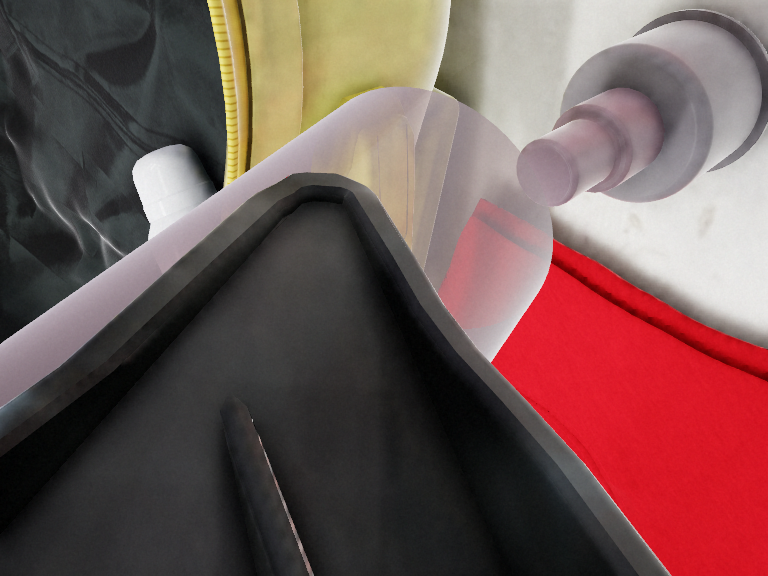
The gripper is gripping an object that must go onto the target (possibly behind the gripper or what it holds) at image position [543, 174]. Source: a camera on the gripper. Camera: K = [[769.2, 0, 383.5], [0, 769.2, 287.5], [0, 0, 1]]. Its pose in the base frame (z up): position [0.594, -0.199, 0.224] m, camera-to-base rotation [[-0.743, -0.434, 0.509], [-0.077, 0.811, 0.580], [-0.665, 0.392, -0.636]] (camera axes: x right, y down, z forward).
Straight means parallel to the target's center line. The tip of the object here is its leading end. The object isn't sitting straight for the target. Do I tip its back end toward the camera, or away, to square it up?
Away
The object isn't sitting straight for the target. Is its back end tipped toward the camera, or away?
Toward
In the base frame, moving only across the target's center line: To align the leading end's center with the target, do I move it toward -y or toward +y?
+y
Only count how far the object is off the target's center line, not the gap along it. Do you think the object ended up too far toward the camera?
Yes
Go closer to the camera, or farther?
Farther.
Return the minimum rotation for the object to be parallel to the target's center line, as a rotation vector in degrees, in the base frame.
[5, 12, 0]
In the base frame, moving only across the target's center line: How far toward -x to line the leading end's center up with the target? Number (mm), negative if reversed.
+0.3
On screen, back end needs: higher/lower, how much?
Higher, 12°
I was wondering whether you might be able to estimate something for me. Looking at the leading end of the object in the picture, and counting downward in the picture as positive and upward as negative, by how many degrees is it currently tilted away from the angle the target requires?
-12°
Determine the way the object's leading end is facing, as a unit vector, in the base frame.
[0.20, -0.08, -0.98]
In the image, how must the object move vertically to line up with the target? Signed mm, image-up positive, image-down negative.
-4.1 mm
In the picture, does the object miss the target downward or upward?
It misses upward in the picture.
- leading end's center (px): (423, 217)
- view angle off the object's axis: 42 deg
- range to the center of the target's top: 17.8 cm
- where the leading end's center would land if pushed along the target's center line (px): (547, 152)
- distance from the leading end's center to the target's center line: 5.5 mm
